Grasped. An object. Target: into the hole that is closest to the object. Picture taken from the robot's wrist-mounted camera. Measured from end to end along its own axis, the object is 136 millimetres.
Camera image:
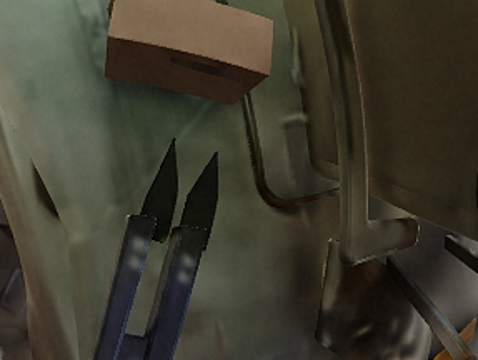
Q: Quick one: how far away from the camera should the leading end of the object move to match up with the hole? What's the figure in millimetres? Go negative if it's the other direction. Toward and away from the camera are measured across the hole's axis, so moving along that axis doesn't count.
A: 7
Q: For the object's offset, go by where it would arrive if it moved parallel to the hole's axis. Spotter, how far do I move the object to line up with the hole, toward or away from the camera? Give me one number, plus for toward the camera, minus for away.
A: -7 mm
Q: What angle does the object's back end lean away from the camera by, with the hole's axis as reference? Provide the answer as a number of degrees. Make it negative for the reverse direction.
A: -6
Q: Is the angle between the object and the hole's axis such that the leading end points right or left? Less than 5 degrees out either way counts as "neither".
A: neither
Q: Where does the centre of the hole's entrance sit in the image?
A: [207, 69]
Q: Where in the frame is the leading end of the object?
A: [195, 144]
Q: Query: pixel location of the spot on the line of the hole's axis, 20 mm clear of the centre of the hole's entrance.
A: [200, 120]
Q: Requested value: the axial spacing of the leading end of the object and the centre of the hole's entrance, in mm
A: 30 mm
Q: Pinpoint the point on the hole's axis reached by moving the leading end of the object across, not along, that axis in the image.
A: [196, 149]
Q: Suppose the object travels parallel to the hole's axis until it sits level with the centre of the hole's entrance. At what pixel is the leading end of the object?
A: [207, 60]
